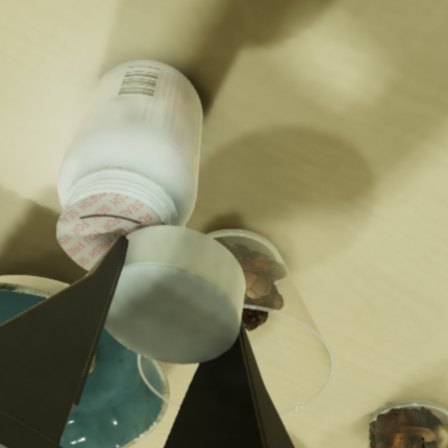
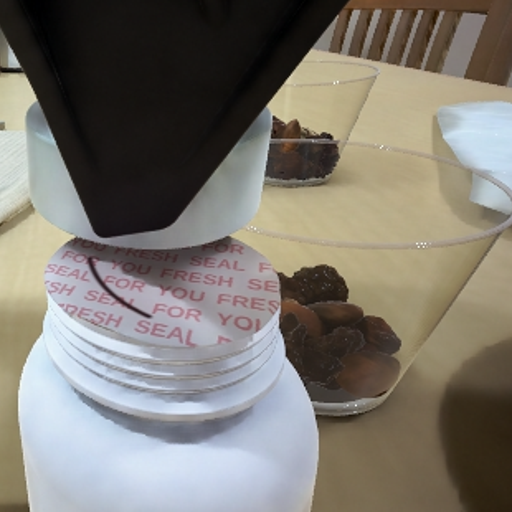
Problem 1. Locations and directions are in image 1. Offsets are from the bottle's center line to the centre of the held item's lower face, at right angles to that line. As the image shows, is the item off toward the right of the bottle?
Yes
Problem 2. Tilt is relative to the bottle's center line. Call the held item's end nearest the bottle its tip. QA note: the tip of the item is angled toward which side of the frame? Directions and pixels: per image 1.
Right
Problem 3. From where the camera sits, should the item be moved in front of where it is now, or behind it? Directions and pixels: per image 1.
in front
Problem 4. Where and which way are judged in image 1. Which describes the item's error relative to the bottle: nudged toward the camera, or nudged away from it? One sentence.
It's nudged away from the camera.
